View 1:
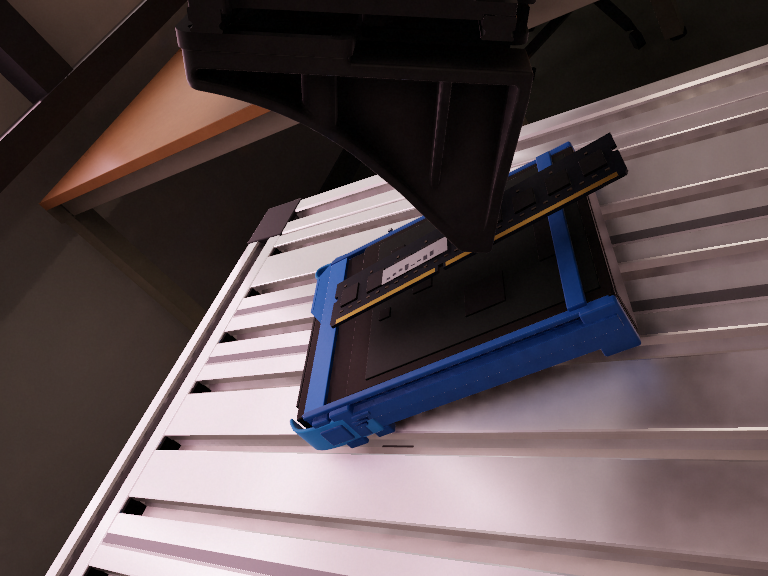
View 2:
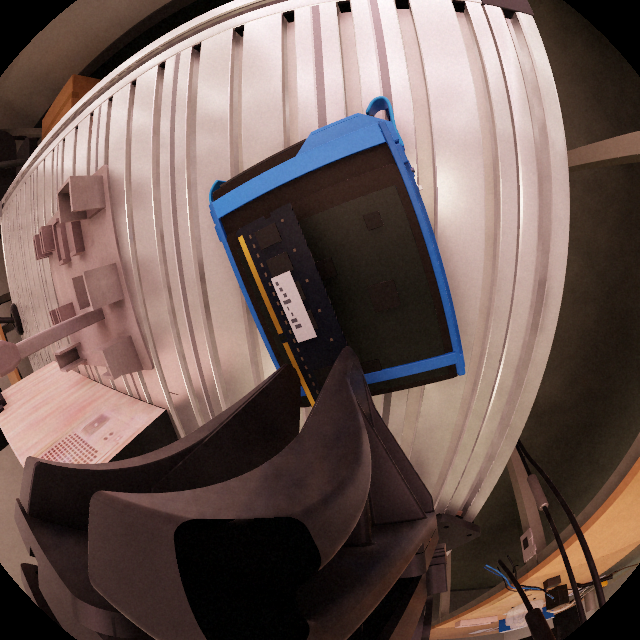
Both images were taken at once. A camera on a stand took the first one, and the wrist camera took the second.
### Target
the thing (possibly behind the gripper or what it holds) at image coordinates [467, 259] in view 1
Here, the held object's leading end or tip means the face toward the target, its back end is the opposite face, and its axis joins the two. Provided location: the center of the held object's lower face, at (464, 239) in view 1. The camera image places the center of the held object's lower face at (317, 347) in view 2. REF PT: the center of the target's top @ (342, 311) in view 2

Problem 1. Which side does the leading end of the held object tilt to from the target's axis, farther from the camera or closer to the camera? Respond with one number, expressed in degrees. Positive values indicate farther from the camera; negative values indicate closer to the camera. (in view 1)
-3
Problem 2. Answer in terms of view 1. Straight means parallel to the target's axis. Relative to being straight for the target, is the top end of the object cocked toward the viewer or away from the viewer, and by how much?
Away from the viewer, 3°
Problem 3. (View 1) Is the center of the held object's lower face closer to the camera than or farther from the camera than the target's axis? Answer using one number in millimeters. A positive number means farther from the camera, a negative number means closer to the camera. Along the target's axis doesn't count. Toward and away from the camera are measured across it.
-15
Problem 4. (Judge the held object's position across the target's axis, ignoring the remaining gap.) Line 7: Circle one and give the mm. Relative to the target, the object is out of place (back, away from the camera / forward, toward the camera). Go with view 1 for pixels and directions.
Forward, toward the camera, 15 mm
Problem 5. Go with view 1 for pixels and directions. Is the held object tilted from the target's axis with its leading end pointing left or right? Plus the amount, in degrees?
right, 1°
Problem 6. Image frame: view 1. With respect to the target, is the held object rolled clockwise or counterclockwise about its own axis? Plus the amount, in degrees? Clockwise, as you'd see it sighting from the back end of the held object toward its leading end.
counterclockwise, 2°
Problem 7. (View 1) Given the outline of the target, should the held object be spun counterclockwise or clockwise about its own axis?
clockwise
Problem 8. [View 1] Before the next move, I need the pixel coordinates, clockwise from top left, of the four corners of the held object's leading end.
(340, 287), (612, 137), (631, 175), (332, 331)
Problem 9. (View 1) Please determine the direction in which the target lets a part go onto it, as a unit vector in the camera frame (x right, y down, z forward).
[0.56, 0.64, 0.53]
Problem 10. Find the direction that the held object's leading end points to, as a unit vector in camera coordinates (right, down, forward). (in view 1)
[0.59, 0.65, 0.48]
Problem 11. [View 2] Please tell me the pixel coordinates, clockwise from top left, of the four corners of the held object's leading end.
(237, 231), (291, 203), (386, 444), (337, 453)
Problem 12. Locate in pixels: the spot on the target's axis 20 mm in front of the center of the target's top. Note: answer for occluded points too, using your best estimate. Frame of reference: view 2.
(334, 324)
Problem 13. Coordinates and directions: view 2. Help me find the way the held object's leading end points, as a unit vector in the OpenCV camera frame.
[0.23, -0.28, 0.93]
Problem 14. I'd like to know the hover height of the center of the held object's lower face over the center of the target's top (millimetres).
19 mm
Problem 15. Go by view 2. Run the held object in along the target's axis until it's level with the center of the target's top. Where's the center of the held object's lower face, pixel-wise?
(326, 332)
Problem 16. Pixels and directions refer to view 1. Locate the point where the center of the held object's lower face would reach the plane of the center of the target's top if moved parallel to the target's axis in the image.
(487, 270)
